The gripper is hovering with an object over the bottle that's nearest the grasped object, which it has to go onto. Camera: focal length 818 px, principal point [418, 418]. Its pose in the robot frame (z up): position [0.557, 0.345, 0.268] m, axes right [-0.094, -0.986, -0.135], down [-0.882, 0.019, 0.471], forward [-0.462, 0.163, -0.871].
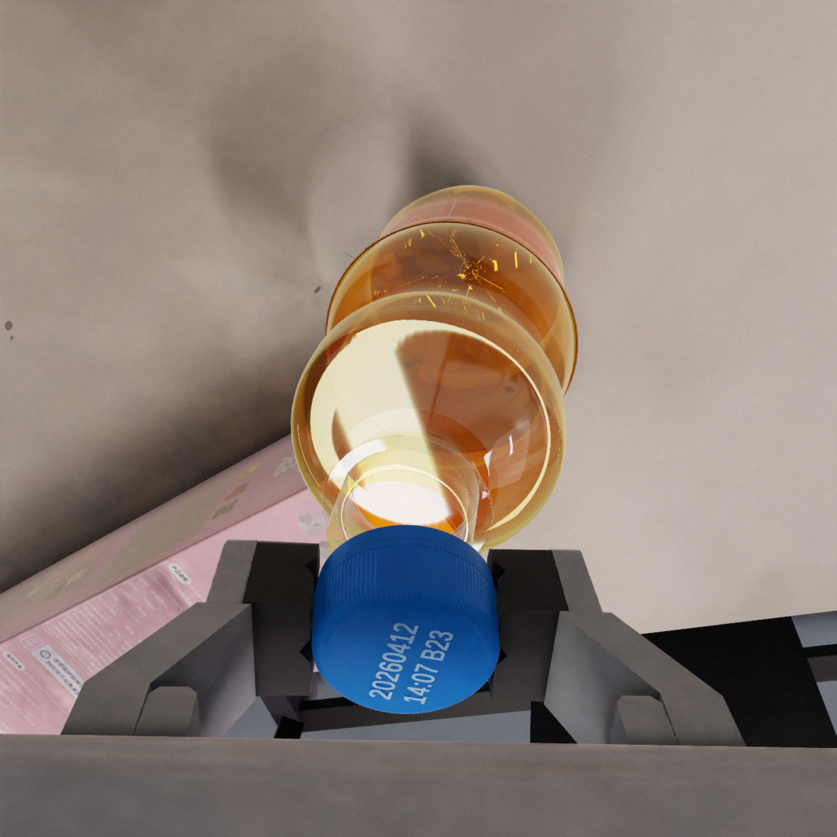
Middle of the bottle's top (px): [403, 523]
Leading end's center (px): [405, 588]
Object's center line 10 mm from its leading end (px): [405, 637]
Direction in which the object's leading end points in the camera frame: [-0.01, -0.56, 0.83]
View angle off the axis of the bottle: 37 degrees
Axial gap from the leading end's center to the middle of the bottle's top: 17.6 mm
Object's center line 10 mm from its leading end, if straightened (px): [395, 632]
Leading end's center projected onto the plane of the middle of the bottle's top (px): [420, 524]
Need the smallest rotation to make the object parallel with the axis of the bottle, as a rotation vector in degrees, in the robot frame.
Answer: [-8, 6, 0]
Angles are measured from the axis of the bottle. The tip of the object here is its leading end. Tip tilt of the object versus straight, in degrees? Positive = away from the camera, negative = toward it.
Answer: -4°
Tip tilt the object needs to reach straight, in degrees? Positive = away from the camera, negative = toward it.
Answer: +4°
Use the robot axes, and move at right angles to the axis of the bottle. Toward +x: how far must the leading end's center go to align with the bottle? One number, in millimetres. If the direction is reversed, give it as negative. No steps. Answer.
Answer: +0.2
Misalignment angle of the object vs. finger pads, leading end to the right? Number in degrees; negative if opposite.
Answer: +1
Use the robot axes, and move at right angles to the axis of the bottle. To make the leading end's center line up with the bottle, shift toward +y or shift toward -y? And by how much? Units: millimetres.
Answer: +y, 3.0 mm
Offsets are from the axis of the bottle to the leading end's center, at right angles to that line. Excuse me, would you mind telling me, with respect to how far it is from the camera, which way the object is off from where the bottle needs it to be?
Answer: Too near the camera
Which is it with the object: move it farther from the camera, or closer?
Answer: Move it farther from the camera, 0.7 mm.
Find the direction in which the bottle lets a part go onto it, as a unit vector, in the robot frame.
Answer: [0.00, 0.00, -1.00]
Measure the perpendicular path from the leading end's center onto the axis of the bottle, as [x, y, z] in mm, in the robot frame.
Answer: [0.2, 3.0, 0.0]
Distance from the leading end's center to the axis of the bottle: 3.0 mm
